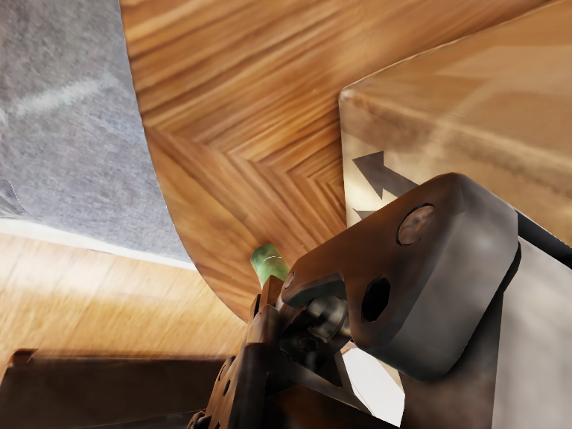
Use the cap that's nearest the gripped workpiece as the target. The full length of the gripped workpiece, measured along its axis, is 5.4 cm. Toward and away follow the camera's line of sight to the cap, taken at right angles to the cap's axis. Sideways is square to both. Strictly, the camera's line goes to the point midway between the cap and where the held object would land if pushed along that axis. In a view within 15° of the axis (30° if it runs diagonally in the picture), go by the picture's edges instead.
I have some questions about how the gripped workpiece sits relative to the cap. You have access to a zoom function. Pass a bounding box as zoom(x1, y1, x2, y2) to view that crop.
zoom(220, 210, 320, 310)
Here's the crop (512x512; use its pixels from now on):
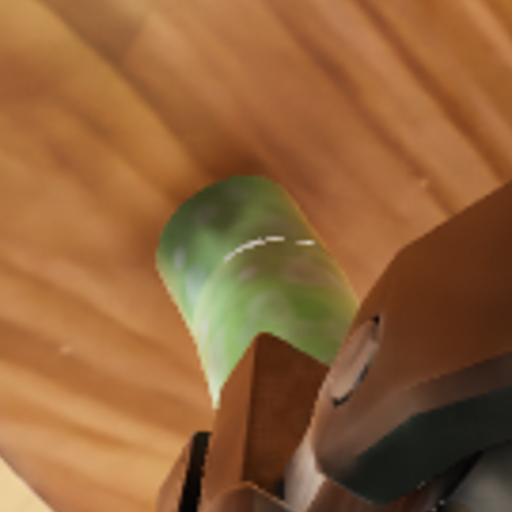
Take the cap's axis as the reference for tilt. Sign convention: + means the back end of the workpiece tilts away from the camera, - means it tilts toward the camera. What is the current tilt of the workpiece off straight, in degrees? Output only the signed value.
-18
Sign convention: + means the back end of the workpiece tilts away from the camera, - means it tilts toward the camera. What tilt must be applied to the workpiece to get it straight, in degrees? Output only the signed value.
+18
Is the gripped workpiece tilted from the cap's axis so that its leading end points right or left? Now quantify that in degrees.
5° right
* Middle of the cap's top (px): x=254, y=279
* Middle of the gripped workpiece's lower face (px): x=265, y=294
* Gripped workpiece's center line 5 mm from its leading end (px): x=274, y=316
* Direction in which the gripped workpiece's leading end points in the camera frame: [-0.24, -0.31, 0.92]
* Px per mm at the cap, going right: 8.7
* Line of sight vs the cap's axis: 47°
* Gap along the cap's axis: 4 mm
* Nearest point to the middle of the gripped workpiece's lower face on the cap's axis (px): x=267, y=299
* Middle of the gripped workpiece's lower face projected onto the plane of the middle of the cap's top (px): x=253, y=275
